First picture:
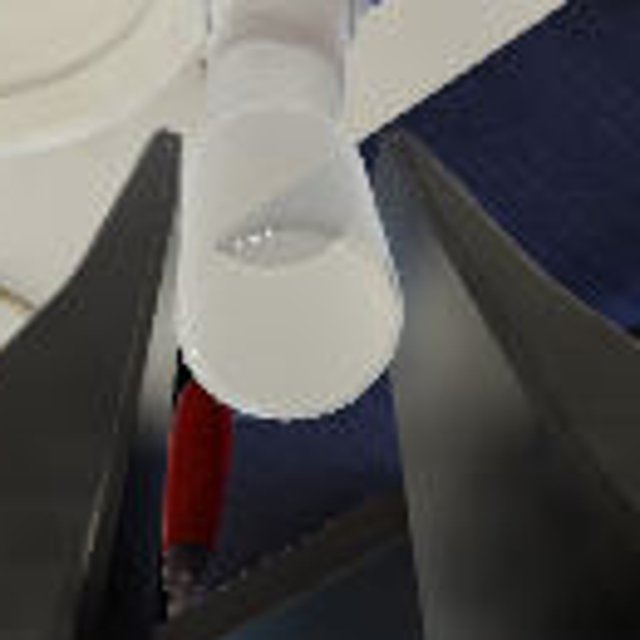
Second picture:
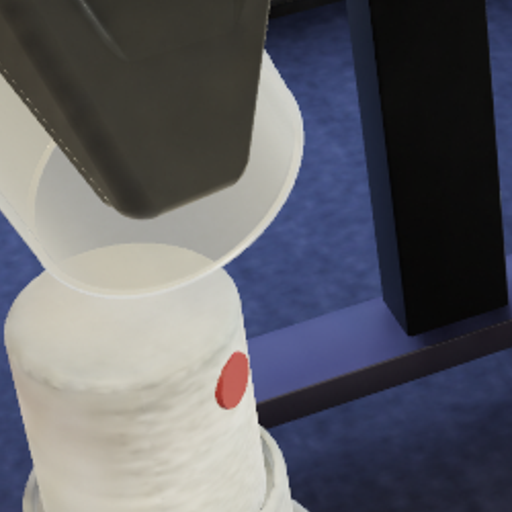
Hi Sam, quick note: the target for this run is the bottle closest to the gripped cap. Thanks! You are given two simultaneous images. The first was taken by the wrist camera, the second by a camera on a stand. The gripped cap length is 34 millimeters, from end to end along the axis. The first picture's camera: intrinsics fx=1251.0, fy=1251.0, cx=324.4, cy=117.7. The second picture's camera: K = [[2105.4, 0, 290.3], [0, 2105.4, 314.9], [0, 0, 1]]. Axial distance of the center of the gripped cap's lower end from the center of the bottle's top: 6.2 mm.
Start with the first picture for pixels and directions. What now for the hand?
Swing the gripped cap's tail end 4 degrees left and 22 degrees away from the camera, pivoting on its leading end. Move the gripped cap 8.5 mm toward the camera. Then slide it straight on.
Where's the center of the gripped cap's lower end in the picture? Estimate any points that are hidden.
(273, 189)
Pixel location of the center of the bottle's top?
(272, 101)
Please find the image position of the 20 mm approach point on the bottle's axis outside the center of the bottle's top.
(263, 220)
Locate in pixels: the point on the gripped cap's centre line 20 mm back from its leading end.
(282, 261)
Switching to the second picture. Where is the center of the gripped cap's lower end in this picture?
(162, 173)
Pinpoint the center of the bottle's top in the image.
(120, 307)
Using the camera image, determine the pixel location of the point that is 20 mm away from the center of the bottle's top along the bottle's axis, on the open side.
(73, 71)
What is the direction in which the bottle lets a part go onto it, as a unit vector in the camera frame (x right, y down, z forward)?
[0.11, 0.79, 0.61]
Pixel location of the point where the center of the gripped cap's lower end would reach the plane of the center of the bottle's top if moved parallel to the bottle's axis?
(174, 241)
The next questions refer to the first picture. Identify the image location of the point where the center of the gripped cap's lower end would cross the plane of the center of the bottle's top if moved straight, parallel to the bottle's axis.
(276, 154)
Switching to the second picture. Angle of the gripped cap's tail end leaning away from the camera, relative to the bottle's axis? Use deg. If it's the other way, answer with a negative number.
-14
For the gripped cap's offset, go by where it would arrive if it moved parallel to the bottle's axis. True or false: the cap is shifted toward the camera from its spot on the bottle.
False
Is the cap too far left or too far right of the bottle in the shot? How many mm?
Right, 4.8 mm
